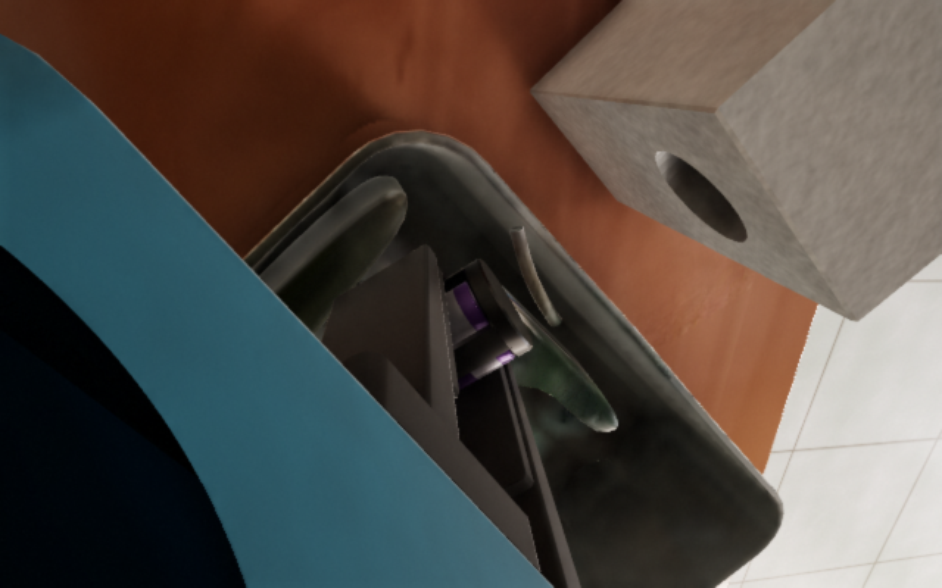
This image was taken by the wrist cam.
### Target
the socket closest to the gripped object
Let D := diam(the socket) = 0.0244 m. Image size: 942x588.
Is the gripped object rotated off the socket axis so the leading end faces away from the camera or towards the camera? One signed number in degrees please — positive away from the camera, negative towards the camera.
0
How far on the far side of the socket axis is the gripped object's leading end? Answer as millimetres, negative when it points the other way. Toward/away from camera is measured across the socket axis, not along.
-3
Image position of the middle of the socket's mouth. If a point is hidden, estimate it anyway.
(699, 197)
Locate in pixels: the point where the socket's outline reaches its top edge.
(656, 153)
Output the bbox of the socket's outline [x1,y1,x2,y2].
[655, 151, 747, 242]
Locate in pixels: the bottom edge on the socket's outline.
(743, 242)
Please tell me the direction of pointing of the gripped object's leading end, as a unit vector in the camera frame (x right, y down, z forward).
[0.85, -0.51, -0.15]
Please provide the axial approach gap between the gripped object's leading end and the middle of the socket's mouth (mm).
42 mm
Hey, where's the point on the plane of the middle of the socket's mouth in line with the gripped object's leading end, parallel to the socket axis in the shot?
(666, 157)
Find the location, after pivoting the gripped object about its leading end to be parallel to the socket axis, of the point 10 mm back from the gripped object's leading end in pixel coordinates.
(471, 334)
